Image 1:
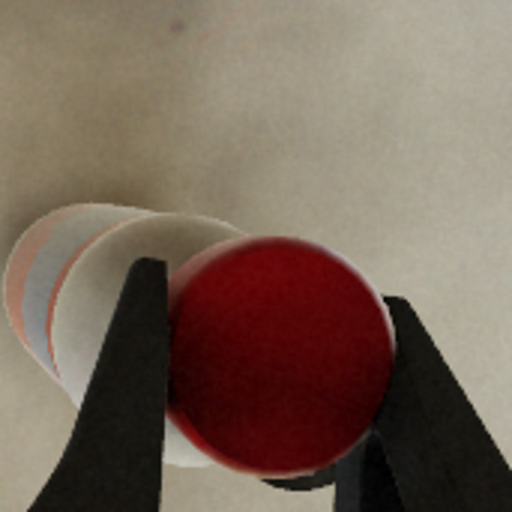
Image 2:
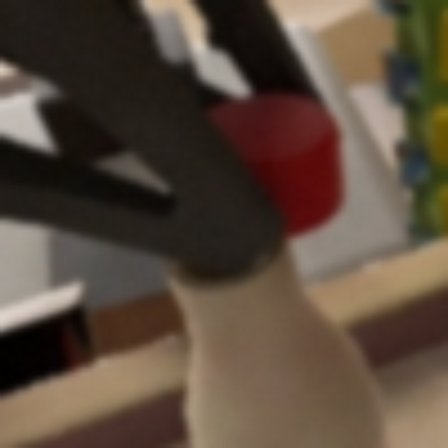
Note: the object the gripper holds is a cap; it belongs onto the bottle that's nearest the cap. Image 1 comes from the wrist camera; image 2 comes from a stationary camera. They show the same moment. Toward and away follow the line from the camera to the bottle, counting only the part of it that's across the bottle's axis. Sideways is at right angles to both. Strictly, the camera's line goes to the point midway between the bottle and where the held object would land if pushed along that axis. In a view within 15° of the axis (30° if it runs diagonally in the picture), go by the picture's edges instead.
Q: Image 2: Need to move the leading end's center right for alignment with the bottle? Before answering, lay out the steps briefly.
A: Leading end at (272, 197), bottle at (224, 242)
Gap along the axis ≈ 3.2 mm
Pushed straight on, it lands at (276, 210)
Its miss has a component of 59.5 px right
Scale that way ≈ 5.94 px/mm
Offset = 59.5 / 5.94 = 10.0 mm
So: No

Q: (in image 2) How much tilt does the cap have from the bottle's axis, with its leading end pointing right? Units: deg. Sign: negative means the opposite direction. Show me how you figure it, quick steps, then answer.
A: Leading end at (272, 197)
10 mm back along its center line: (266, 147)
If it were straight, that would be at (259, 153)
The difference has a component of 8.3 px right
At about 6.15 px/mm, that's 8.3 / 6.15 = 1.3 mm
Its back end leans asin(1.3 / 10) = 7° that way, so its leading end points left
So: -7

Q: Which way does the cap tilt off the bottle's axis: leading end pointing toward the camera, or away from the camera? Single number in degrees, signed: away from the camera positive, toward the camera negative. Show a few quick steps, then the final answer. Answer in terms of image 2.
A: Leading end at (272, 197)
10 mm back along its center line: (266, 147)
If it were straight, that would be at (259, 153)
The difference has a component of 4.1 px away from the camera
At about 3.78 px/mm, that's 4.1 / 3.78 = 1.1 mm
Its back end leans asin(1.1 / 10) = 6° that way, so its leading end points toward the camera
So: -6

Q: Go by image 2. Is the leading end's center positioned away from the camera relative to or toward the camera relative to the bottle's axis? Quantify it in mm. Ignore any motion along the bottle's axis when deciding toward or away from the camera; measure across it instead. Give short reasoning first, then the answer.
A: Image 2: leading end at (272, 197), bottle at (224, 242)
Image 1: leading end at (256, 348), bottle at (308, 404)
Let g be the gap along the axis, d the offset away from image 2's camera, and s the offset to the right in image 2
s ≈ 10.0 mm
In image 2 it looks 4.6 mm out along the axis: 0.73 g + 0.69 d - 0.03 s = 4.6
In image 1 it looks -8.0 mm out along the axis: 0.42 g - 0.53 d - 0.73 s = -8.0
Solving: g = 3.1 mm, d = 3.8 mm
So: Away, 3.8 mm

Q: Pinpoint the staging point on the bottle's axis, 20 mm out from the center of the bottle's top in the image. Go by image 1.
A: (383, 442)

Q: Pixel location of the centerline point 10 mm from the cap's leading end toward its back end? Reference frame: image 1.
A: (274, 356)

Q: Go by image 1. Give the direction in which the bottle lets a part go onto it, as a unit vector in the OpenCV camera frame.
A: [-0.32, -0.06, 0.94]

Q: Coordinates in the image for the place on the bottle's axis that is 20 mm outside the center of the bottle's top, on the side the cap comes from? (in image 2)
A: (191, 153)

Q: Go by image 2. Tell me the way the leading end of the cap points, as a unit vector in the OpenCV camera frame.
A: [-0.01, 0.82, 0.57]

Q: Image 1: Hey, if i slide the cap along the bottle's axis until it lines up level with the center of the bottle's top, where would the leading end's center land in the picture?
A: (247, 344)
